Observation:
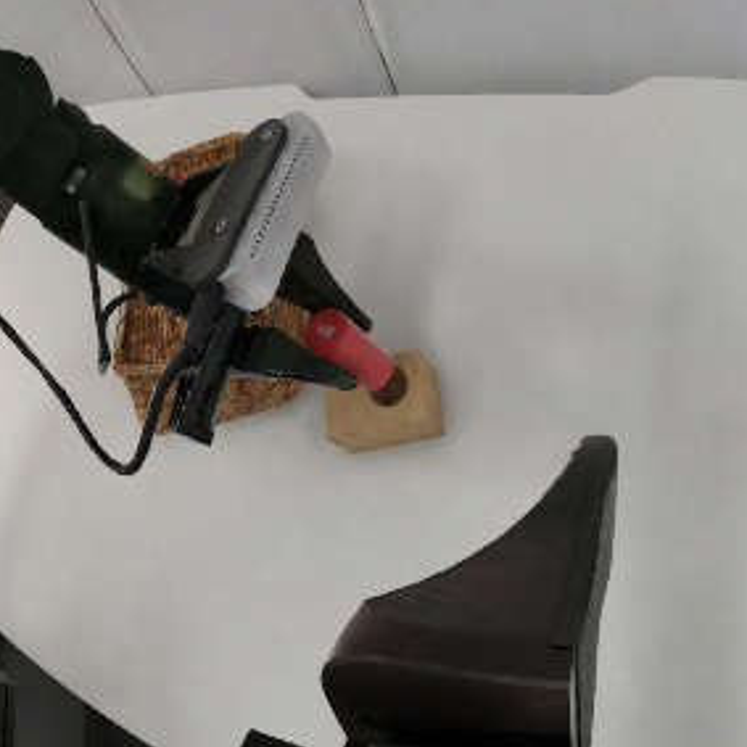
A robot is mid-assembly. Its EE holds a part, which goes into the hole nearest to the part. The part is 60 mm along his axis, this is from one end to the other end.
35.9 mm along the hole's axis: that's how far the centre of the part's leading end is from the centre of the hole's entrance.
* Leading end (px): (373, 369)
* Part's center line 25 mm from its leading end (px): (354, 354)
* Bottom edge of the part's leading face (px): (370, 391)
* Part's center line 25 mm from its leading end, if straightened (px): (357, 354)
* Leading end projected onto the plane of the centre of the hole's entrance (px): (394, 389)

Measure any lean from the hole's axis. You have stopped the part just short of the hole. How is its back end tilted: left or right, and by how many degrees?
Left, 5°

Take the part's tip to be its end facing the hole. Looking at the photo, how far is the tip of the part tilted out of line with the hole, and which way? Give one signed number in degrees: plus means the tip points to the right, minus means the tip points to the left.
5°

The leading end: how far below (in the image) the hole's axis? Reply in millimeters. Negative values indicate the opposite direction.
3

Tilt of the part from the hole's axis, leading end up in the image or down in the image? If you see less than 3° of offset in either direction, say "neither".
neither
